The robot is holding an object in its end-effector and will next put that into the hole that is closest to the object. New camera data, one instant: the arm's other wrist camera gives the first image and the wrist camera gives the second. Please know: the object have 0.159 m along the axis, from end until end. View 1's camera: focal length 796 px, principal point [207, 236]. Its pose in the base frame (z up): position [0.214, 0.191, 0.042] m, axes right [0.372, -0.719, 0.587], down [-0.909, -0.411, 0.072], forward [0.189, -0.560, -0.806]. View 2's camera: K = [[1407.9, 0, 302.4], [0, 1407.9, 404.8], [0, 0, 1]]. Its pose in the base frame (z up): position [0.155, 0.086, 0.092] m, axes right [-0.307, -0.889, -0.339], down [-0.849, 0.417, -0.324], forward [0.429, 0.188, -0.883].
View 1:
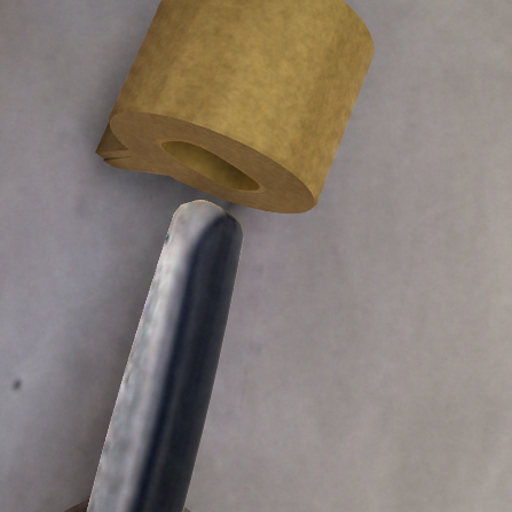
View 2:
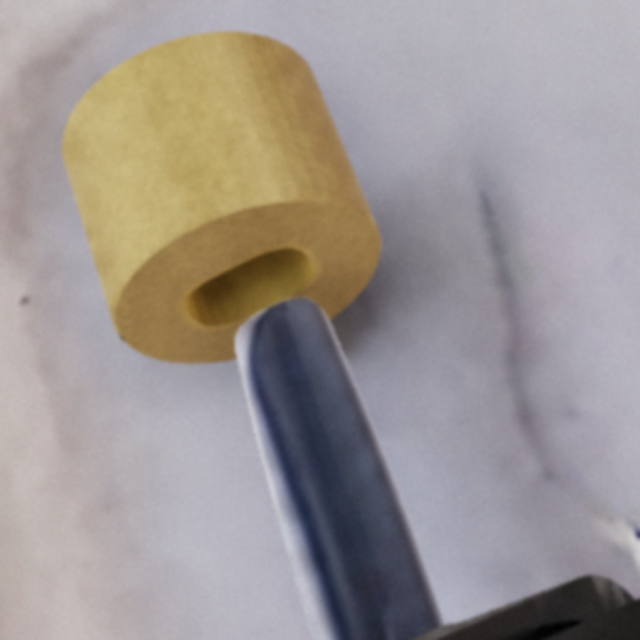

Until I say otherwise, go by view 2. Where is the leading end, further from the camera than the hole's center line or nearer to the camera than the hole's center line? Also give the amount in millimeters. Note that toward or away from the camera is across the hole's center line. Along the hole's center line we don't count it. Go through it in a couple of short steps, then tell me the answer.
View 2: leading end at [275, 314], hole at [250, 288]
View 1: leading end at [214, 207], hole at [210, 166]
Let g be the gap along the axis, d the offset away from view 2's camera, and s the offset to the right in view 2
s ≈ 2.0 mm
In view 2 it looks 4.2 mm out along the axis: 0.86 g + 0.51 d = 4.2
In view 1 it looks 3.1 mm across the axis (right is positive): -0.71 d + 0.7 s = 3.1
Solving: g = 6.3 mm, d = -2.4 mm
So: 2.4 mm nearer

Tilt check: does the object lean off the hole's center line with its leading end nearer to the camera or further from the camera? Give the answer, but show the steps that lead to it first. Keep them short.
If it were straight, the object would be seen about 61° from end-on
It's seen about 50° from end-on
Its tail end leans 61 - 50 = 11° nearer to the camera, so its leading end points further from the camera
So: further

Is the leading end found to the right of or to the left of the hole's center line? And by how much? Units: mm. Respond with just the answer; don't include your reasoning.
2.0 mm right

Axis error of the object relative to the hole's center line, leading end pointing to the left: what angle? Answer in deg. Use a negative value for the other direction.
-1

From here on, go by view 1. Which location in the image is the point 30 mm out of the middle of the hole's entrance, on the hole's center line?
[141, 334]

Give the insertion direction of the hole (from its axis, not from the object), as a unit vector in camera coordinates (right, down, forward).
[0.37, -0.91, 0.19]

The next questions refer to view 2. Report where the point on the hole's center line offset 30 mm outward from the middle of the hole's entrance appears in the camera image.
[320, 486]

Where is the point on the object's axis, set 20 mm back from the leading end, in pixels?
[315, 434]

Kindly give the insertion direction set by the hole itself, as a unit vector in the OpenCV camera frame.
[-0.31, -0.85, 0.43]

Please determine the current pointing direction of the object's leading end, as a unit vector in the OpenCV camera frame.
[-0.25, -0.76, 0.59]

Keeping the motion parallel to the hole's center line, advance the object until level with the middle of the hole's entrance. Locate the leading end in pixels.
[261, 274]

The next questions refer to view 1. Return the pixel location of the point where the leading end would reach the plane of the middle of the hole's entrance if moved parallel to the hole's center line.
[228, 173]

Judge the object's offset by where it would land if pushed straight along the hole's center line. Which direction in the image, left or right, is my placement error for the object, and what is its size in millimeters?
Right, 3.1 mm
